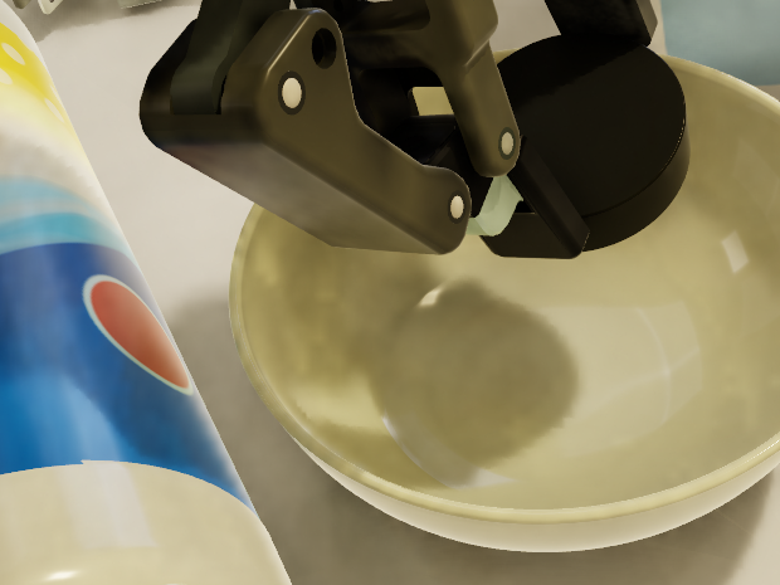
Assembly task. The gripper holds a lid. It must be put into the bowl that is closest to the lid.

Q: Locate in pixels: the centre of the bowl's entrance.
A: (537, 249)

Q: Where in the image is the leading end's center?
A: (577, 159)

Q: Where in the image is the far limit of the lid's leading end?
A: (569, 72)

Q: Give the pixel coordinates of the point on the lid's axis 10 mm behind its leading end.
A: (570, 133)

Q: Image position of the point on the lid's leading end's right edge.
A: (690, 142)

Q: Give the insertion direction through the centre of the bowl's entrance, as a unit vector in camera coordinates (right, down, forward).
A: [0.18, 0.62, 0.76]

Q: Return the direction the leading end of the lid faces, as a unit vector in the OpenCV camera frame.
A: [0.32, 0.43, 0.84]

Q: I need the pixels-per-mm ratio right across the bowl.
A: 4.6

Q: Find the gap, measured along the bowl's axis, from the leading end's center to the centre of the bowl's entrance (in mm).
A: 8.8 mm

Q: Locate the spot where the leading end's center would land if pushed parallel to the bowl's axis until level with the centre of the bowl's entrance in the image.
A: (578, 187)

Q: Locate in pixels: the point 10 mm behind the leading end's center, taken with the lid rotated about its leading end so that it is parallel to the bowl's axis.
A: (576, 125)

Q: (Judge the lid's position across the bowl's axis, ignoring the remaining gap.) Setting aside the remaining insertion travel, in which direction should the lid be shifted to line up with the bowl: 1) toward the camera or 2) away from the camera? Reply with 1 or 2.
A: 1

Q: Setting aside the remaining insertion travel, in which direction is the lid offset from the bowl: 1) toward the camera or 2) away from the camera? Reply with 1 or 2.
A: 2

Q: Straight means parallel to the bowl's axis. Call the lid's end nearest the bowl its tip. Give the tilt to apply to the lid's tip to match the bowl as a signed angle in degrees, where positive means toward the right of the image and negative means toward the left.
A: -7°

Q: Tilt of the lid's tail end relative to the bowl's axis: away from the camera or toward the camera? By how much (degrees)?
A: Toward, 12 deg

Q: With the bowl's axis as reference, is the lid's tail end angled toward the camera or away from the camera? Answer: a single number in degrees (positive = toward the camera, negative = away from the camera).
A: 12
